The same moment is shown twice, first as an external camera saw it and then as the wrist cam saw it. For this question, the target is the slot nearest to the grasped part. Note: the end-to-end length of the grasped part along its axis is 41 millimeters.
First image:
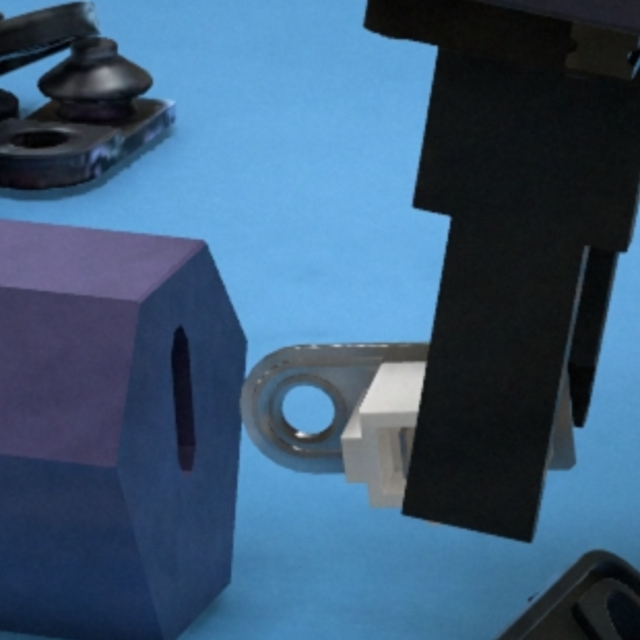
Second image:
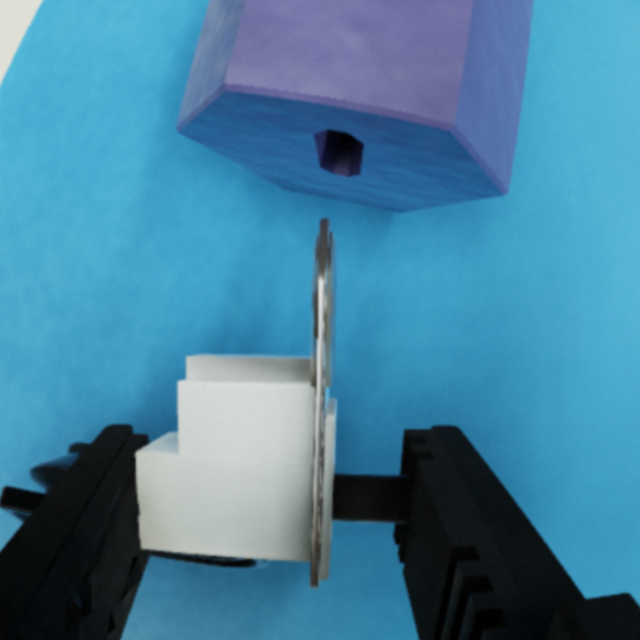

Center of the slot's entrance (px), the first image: (183, 402)
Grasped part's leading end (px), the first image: (241, 410)
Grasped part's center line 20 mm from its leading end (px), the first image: (401, 407)
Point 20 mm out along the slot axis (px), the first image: (333, 419)
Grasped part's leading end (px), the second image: (326, 220)
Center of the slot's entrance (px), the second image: (339, 156)
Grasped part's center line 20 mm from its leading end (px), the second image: (323, 392)
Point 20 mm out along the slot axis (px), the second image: (304, 323)
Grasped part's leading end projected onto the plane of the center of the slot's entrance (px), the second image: (339, 157)
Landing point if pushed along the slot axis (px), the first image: (183, 404)
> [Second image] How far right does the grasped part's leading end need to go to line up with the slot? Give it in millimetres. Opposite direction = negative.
0
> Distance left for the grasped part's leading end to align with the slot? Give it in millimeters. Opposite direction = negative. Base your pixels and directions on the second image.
0
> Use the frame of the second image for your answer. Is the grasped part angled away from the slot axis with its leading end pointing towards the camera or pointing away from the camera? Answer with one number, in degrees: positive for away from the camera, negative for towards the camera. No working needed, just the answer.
4
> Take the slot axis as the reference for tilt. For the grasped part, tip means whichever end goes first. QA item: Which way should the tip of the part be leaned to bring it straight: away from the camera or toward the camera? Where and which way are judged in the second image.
The tip should be leaned 4° toward the camera.
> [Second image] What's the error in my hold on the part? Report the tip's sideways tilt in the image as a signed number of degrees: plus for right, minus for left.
-11°
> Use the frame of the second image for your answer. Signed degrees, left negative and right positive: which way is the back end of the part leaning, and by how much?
+11°
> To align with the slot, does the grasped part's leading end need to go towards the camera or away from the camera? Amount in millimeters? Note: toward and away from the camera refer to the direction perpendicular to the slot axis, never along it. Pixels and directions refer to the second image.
0 mm
